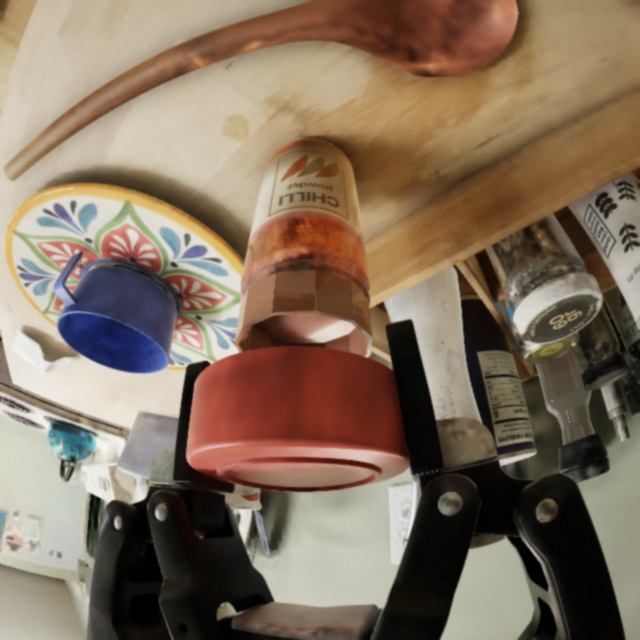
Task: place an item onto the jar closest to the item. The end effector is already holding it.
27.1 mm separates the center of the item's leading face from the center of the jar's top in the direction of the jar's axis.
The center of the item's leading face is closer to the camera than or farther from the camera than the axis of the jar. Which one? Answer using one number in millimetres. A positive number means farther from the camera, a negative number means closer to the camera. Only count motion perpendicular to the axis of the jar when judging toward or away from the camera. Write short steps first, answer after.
Leading end at [299, 404], jar at [303, 350]
Gap along the axis ≈ 27.1 mm
Pushed straight on, it lands at [301, 319]
Its miss has a component of 30.0 px closer to the camera
Scale that way ≈ 1.52 px/mm
Offset = 30.0 / 1.52 = 19.7 mm
Answer: -19.7
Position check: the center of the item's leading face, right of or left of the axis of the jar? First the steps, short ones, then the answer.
Leading end at [299, 404], jar at [303, 350]
Gap along the axis ≈ 27.1 mm
Pushed straight on, it lands at [301, 319]
Its miss has a component of 2.7 px left
Scale that way ≈ 3.0 px/mm
Offset = 2.7 / 3.0 = 0.9 mm
Answer: left
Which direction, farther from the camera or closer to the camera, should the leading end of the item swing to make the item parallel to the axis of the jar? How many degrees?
closer, 5°
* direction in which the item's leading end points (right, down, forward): [-0.02, -0.78, 0.63]
